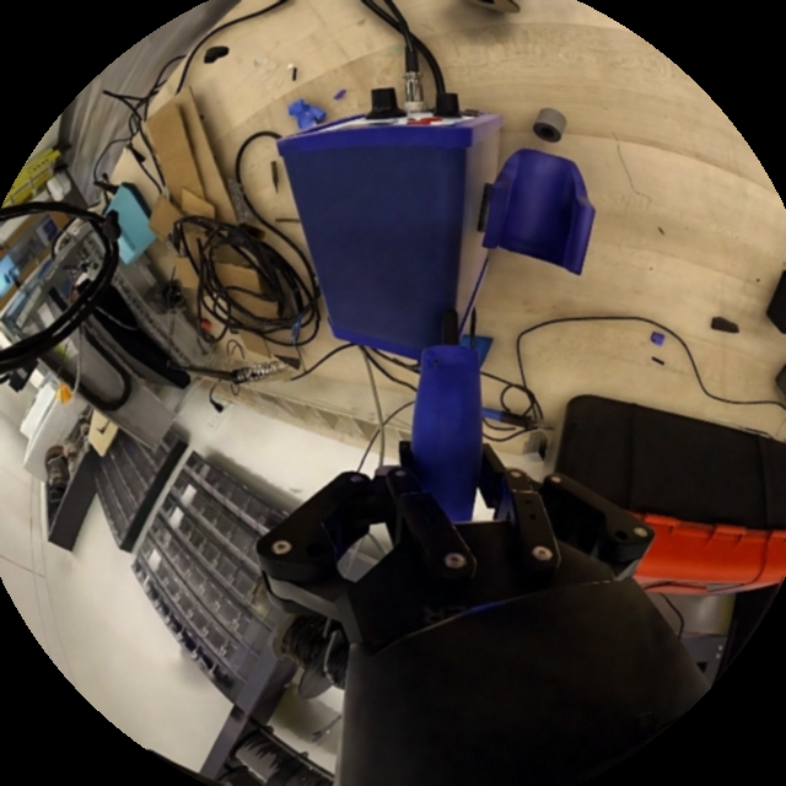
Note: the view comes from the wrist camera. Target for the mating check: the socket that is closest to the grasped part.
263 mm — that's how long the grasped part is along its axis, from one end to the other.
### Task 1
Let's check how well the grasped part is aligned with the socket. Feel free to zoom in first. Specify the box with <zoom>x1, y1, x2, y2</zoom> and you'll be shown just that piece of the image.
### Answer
<zoom>290, 30, 660, 400</zoom>
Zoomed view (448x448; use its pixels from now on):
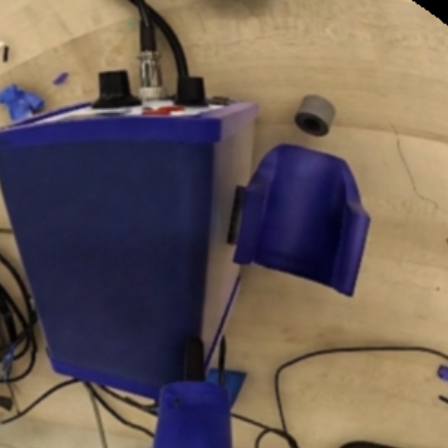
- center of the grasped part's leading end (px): x=195, y=338
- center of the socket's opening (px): x=311, y=124
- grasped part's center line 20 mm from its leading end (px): x=194, y=381
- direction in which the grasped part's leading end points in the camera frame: [0.06, -0.99, 0.08]
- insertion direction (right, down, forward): [0.41, -0.86, -0.29]
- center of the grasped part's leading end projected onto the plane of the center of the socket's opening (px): x=295, y=123
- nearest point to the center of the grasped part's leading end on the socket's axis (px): x=210, y=345

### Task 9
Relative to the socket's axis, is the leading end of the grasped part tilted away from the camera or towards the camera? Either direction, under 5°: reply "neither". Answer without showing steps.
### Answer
away

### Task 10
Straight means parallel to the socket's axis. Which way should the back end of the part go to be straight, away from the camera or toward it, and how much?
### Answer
Away from the camera, 20.3 degrees.

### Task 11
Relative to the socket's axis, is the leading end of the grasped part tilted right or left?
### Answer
left

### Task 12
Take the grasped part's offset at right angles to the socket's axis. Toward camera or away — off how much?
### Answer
5.6 mm away from the camera.

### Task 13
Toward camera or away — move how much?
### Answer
5.6 mm toward the camera.
